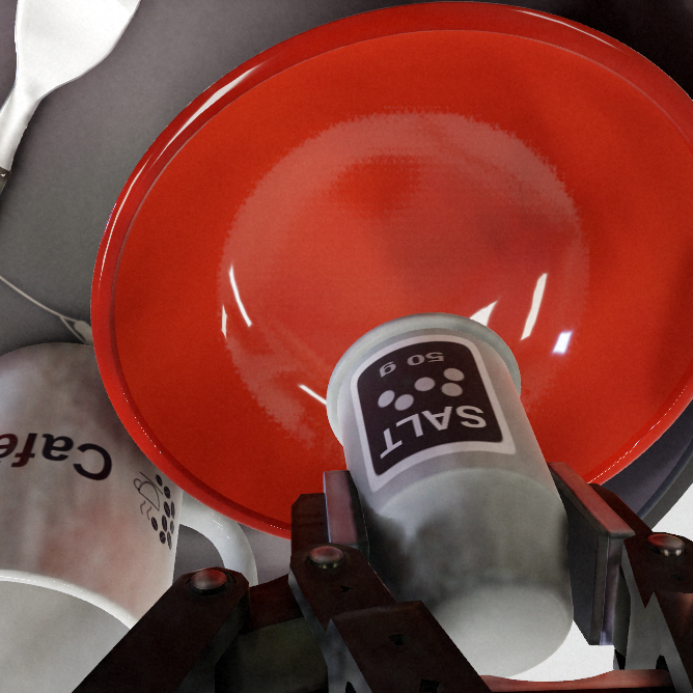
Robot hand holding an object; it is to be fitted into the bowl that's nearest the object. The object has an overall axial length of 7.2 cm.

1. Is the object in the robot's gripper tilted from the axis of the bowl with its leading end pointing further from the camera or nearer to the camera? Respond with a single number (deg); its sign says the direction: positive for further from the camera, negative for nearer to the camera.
+5

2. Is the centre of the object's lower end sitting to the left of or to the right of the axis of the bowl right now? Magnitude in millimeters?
right, 0.3 mm

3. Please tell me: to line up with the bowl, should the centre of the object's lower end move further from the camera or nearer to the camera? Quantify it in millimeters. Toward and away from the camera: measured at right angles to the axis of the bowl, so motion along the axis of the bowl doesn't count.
nearer, 1.2 mm

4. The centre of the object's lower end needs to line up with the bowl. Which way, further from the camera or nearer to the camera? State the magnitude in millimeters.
nearer, 1.2 mm

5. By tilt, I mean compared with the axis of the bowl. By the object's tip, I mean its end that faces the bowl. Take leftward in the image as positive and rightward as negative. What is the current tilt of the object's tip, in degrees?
2°

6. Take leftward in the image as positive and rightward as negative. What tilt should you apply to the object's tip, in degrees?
-2°
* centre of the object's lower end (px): (421, 393)
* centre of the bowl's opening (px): (410, 351)
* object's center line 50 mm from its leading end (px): (464, 544)
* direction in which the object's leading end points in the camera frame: [-0.03, -0.58, 0.82]
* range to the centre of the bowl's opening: 19.9 cm
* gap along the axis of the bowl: 15.4 mm
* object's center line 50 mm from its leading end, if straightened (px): (459, 560)
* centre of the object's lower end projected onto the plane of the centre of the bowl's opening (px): (412, 354)
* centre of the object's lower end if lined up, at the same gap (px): (419, 389)
